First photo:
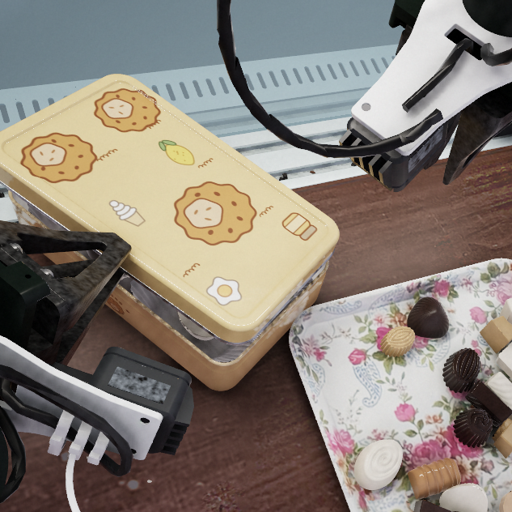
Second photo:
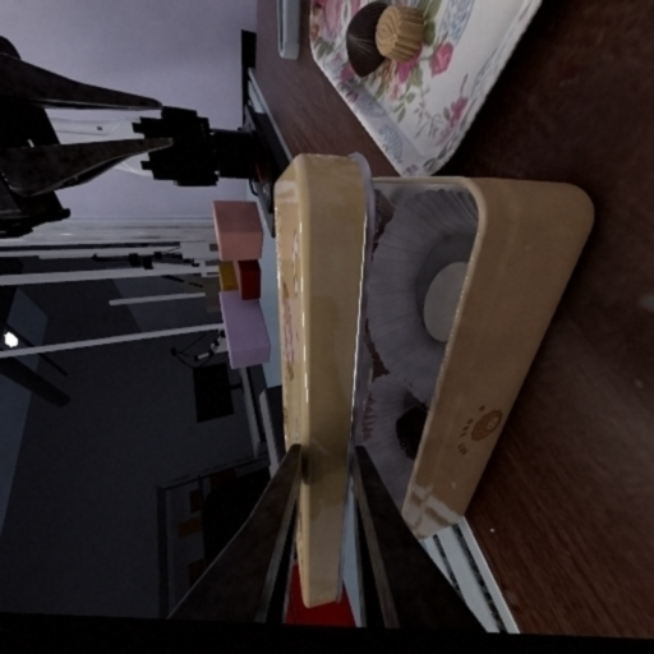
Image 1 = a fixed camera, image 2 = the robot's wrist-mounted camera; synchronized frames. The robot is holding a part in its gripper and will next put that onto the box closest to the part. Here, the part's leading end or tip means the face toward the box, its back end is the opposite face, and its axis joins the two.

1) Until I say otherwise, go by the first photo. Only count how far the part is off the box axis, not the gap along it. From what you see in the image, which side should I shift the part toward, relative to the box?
The right

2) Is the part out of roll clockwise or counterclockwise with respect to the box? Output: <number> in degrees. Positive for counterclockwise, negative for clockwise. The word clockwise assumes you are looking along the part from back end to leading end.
+4

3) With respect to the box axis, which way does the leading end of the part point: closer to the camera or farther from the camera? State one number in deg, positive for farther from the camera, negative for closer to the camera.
-7

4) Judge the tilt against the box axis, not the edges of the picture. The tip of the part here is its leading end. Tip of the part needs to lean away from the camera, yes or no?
Yes

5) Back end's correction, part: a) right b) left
b

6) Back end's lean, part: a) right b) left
a

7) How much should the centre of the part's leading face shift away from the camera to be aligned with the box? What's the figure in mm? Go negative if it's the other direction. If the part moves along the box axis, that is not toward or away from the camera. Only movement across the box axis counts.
-1.1
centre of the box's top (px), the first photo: (176, 227)
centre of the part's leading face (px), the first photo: (173, 207)
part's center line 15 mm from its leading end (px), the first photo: (176, 192)
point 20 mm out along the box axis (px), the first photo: (175, 210)
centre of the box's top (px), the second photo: (355, 367)
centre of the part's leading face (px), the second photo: (319, 377)
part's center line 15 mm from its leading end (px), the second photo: (291, 380)
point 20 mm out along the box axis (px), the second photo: (322, 375)
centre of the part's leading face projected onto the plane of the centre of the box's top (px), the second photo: (354, 369)
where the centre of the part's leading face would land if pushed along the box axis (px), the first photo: (174, 225)

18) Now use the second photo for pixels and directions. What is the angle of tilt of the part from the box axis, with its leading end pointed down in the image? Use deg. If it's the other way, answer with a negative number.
+6

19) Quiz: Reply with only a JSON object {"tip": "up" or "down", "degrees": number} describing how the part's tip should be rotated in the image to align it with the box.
{"tip": "up", "degrees": 6}
